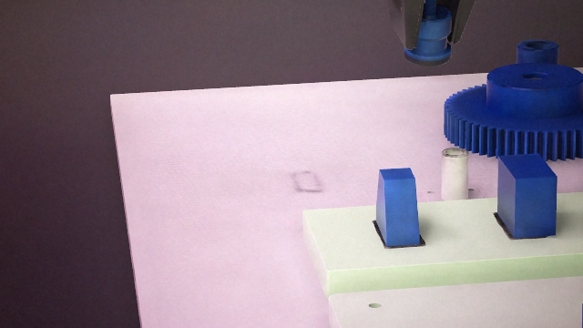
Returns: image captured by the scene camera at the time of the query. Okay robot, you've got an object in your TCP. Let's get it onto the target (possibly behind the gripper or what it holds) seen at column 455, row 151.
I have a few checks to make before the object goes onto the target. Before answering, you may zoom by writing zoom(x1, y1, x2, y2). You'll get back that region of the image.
zoom(300, 0, 550, 250)
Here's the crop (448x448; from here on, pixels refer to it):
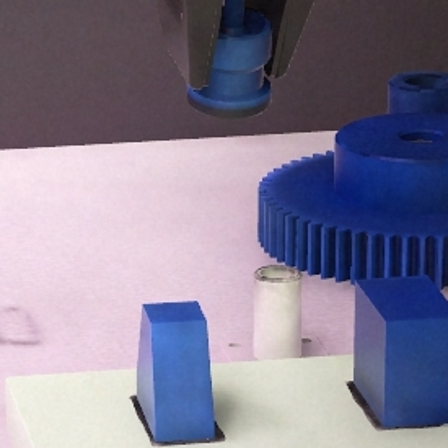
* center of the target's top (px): [277, 272]
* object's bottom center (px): [228, 101]
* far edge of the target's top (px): [277, 264]
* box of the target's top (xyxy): [253, 264, 302, 280]
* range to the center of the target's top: 58.9 cm
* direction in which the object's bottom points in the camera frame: [-0.02, 0.87, 0.50]
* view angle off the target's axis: 72°
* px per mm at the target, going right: 5.8
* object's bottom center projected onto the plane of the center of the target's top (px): [228, 276]

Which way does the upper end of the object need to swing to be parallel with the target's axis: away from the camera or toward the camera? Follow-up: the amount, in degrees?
away, 11°

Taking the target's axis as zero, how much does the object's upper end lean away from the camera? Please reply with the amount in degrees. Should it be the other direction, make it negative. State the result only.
-11

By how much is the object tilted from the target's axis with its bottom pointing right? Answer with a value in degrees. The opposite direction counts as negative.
-3

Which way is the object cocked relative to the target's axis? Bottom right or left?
left

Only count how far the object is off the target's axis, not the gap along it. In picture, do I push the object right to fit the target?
Yes

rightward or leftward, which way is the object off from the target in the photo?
leftward

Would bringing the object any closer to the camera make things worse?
Yes
